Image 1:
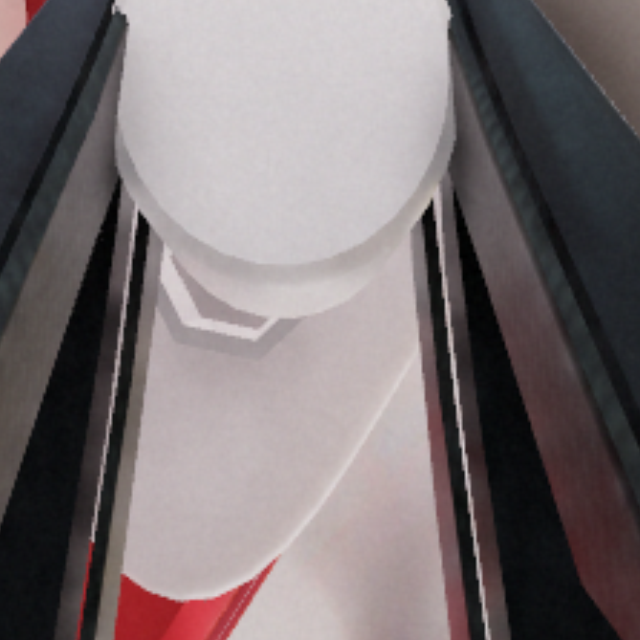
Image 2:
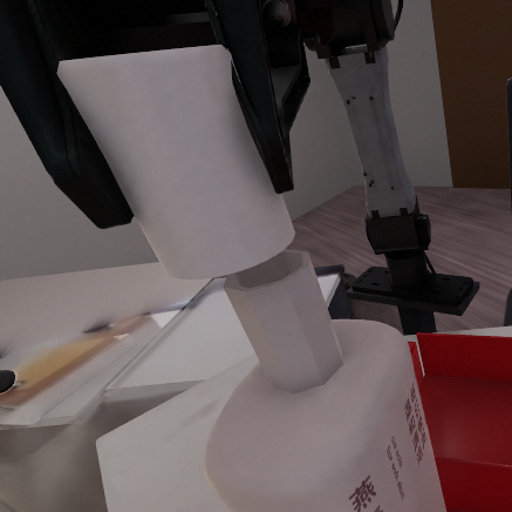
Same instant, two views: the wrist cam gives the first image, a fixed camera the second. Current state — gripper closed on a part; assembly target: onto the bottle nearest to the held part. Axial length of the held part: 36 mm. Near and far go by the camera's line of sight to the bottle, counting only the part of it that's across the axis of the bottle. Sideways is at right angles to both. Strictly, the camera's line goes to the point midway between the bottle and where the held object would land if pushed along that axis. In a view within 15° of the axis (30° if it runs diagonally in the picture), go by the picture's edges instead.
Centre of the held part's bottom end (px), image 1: (282, 142)
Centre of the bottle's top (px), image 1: (235, 223)
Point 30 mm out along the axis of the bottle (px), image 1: (225, 204)
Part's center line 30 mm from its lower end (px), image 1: (280, 74)
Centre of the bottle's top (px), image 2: (267, 268)
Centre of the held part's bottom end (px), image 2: (232, 246)
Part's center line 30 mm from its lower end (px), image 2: (165, 92)
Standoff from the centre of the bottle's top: 9.7 mm
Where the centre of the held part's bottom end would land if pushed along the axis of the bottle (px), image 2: (249, 285)
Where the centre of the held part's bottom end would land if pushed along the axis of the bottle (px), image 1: (281, 152)
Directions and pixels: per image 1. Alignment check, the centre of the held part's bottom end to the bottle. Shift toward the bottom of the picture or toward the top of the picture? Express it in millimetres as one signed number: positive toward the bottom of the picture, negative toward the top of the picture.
5.9
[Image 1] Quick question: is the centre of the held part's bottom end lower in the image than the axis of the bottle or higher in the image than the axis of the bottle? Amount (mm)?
Higher, 5.9 mm
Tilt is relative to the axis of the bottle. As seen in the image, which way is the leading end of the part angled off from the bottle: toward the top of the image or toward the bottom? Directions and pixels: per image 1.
bottom
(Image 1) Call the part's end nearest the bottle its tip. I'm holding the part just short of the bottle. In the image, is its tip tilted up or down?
Down
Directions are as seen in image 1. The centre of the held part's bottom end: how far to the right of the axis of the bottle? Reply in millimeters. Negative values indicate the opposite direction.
4.6
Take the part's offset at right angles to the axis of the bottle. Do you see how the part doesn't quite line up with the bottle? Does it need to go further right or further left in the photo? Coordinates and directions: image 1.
It needs to go further left.
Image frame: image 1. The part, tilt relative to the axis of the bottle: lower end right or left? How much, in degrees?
Right, 0.7°
